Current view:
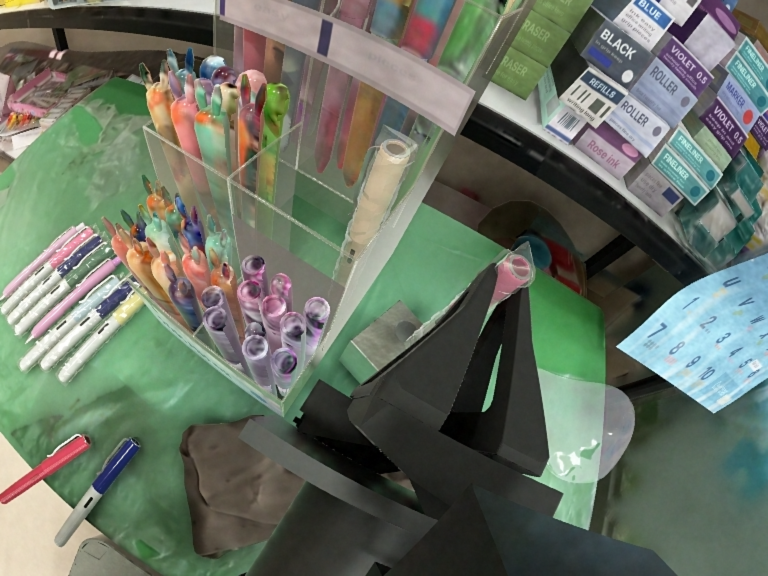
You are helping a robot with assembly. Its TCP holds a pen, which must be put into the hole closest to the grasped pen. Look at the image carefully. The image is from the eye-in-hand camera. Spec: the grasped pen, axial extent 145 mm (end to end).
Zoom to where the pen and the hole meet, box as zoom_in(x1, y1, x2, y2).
zoom_in(360, 290, 460, 390)
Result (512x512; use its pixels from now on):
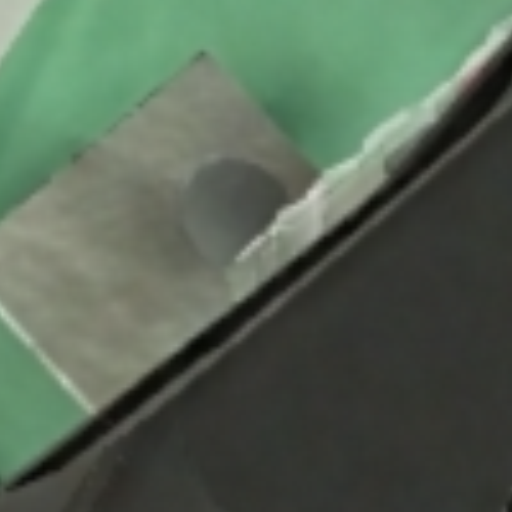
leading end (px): (279, 286)
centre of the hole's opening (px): (238, 214)
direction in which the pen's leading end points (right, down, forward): [-0.22, 0.37, 0.90]
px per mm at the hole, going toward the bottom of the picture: 6.4
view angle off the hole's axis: 27.3°
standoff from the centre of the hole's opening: 0.8 mm
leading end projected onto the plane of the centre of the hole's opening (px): (277, 288)

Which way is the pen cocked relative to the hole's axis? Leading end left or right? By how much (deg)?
2.7° right

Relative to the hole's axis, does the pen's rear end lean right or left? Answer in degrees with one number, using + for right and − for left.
-2.7

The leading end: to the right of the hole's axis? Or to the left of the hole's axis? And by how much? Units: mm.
5.8 mm right

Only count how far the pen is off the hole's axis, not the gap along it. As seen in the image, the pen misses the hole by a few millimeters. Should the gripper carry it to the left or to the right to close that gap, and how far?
To the left, 5.8 mm

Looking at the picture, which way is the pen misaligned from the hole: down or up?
Down

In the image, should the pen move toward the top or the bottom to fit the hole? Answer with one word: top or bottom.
top
